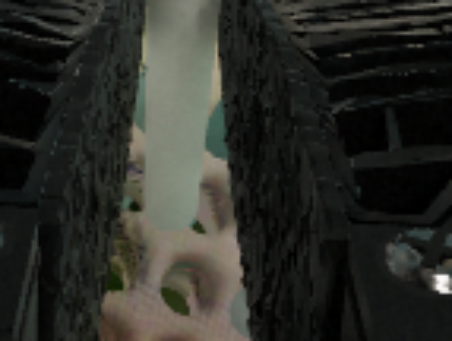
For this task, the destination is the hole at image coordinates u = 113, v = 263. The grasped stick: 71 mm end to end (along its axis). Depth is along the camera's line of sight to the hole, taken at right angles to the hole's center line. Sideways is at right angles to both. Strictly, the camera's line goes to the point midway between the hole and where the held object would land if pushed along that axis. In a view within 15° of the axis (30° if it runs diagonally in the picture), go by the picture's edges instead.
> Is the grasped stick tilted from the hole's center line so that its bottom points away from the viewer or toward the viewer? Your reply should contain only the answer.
toward

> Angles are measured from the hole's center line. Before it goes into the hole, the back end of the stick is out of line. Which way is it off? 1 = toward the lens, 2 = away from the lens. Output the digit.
2

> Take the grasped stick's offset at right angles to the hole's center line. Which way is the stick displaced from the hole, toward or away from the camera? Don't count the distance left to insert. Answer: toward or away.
away

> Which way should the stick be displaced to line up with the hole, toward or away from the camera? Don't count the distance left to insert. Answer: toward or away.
toward

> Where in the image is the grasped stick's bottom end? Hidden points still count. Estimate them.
(170, 208)

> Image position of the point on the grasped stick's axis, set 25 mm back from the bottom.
(176, 119)

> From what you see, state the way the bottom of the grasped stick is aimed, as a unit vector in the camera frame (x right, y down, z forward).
[-0.02, 0.65, 0.76]

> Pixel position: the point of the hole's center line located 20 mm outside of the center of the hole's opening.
(131, 230)

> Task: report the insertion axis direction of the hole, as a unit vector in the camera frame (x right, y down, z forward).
[-0.17, 0.50, 0.85]

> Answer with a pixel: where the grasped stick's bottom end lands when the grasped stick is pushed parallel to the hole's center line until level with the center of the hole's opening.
(146, 246)
